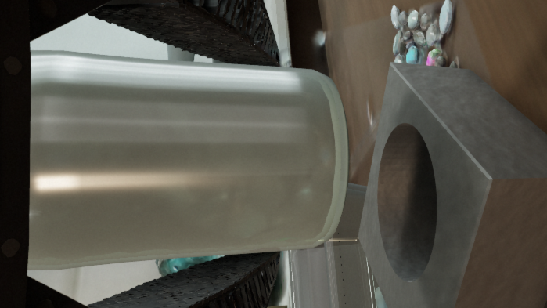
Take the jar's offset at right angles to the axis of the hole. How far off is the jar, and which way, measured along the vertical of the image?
18.2 mm toward the top
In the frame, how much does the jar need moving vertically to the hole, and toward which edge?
18.2 mm, toward the bottom edge
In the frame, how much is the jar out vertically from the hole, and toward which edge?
18.2 mm, toward the top edge
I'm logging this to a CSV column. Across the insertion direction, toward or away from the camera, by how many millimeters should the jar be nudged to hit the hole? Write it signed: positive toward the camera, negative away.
-8.8
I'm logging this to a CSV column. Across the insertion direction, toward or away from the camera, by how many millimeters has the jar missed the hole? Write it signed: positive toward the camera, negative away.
8.8
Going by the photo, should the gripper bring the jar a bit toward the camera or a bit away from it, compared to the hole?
A bit away from the camera, 8.8 mm.
